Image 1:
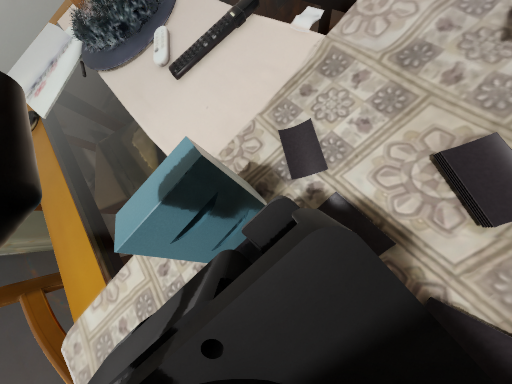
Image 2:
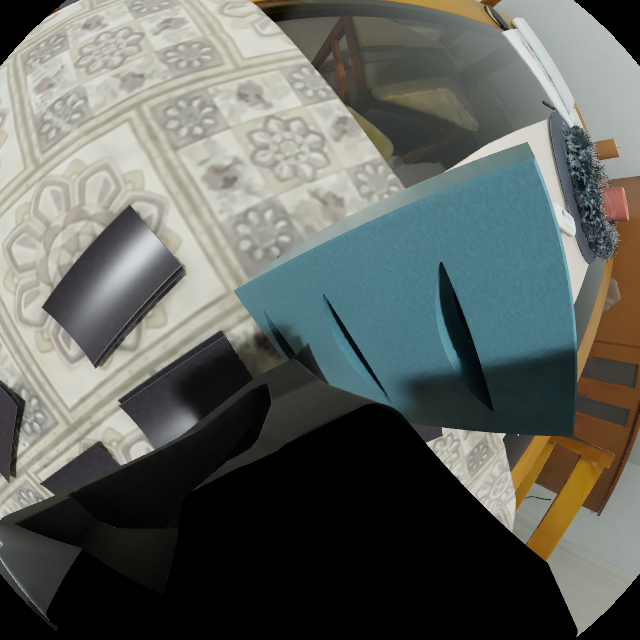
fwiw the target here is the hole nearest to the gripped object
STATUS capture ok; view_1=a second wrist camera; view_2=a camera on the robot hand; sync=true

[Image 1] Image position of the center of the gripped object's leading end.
(245, 236)
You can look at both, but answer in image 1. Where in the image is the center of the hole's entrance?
(232, 232)
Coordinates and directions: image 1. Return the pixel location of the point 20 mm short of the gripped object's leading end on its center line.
(259, 254)
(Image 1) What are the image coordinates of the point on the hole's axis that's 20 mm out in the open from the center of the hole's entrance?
(242, 248)
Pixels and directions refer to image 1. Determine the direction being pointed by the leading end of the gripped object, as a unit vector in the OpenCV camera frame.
[-0.60, -0.59, 0.55]
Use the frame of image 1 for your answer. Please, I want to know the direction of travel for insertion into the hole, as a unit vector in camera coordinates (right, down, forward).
[-0.54, -0.53, 0.65]
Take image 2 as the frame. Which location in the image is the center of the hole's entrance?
(353, 355)
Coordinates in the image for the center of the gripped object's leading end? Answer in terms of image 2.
(341, 395)
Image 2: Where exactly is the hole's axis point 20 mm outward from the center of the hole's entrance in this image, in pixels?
(321, 394)
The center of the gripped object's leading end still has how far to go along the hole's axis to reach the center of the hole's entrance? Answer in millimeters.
13.2 mm
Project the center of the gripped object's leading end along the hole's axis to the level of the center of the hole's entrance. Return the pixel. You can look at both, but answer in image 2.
(360, 370)
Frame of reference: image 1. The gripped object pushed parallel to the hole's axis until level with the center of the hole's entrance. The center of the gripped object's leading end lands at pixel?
(238, 226)
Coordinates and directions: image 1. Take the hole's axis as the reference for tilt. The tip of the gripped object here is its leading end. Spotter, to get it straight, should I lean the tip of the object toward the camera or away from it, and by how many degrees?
Away from the camera, 7°
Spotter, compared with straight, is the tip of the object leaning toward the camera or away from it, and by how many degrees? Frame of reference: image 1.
Toward the camera, 7°
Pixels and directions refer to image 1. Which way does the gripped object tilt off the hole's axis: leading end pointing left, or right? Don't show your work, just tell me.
left
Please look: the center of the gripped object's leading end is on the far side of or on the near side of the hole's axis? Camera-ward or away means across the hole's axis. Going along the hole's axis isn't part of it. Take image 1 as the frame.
near side
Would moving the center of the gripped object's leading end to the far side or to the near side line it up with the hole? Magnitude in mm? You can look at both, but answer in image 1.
far side, 1.4 mm
